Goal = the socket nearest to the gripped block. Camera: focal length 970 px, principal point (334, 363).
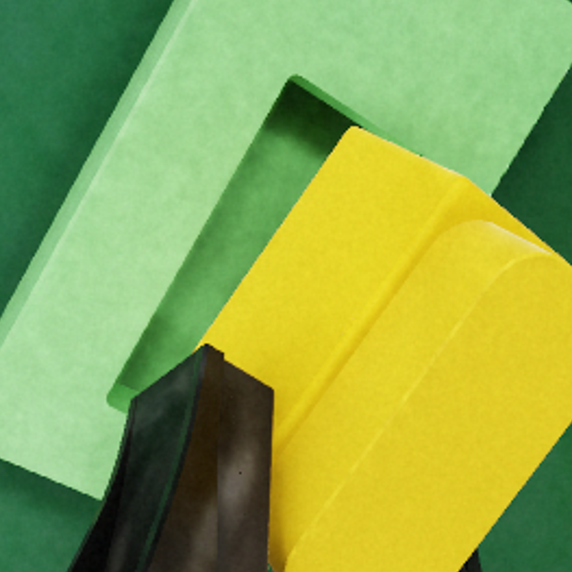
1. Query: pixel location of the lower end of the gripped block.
(311, 316)
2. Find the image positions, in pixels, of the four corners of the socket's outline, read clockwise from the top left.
(292, 70), (453, 176), (269, 480), (102, 403)
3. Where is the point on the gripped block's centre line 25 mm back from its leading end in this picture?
(368, 370)
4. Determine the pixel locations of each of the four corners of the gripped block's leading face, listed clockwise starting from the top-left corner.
(351, 122), (469, 218), (276, 485), (144, 419)
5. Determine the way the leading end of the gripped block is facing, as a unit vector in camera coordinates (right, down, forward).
[-0.39, -0.39, 0.83]
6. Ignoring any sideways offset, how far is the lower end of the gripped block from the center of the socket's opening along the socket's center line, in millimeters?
4 mm
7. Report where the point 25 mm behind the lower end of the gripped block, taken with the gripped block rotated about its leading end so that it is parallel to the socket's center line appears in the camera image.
(350, 357)
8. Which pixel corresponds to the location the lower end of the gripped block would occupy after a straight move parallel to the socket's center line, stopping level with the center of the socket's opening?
(306, 310)
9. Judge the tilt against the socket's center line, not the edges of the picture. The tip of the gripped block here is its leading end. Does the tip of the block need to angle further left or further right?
Further right
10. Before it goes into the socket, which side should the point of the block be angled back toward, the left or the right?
It should be angled back toward the right.
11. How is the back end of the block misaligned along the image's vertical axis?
Tilted down
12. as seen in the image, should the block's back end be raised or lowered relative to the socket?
it should be raised.
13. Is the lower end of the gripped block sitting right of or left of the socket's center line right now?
Right
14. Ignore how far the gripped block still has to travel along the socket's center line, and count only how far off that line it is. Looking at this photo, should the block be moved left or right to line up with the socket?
It should be moved left.
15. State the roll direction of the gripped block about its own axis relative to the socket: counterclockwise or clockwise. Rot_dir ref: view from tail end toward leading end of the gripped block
Clockwise
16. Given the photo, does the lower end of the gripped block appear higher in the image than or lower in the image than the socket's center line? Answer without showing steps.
Lower
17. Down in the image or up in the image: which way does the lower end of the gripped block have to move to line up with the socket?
Up
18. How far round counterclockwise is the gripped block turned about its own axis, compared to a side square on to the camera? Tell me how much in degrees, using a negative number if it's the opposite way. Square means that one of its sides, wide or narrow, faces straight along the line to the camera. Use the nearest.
9.7
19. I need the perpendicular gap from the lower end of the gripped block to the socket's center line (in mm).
7
